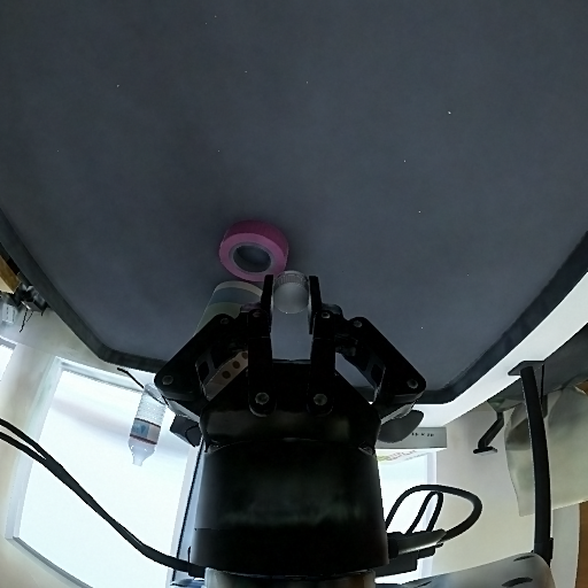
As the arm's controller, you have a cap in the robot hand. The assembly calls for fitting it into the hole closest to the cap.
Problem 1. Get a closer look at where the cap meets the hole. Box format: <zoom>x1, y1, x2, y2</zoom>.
<zoom>180, 180, 390, 390</zoom>
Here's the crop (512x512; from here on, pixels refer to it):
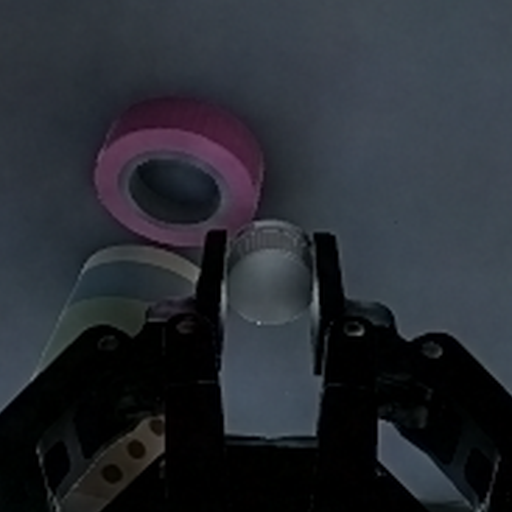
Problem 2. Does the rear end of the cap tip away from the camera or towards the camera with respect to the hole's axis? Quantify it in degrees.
20° towards
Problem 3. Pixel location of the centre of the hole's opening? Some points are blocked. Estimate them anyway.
(174, 193)
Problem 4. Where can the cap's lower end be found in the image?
(270, 259)
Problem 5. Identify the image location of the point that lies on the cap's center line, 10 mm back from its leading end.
(270, 277)
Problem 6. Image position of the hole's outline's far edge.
(170, 223)
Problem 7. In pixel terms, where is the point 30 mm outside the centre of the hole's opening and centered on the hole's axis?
(152, 268)
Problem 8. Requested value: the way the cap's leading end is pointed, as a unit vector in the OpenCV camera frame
[-0.01, -0.54, 0.84]
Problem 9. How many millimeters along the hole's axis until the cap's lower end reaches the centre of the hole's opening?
16.4 mm
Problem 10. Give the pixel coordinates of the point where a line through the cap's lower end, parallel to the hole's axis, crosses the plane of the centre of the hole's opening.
(276, 218)
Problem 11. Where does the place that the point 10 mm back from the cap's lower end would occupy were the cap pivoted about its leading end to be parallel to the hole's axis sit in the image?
(266, 285)
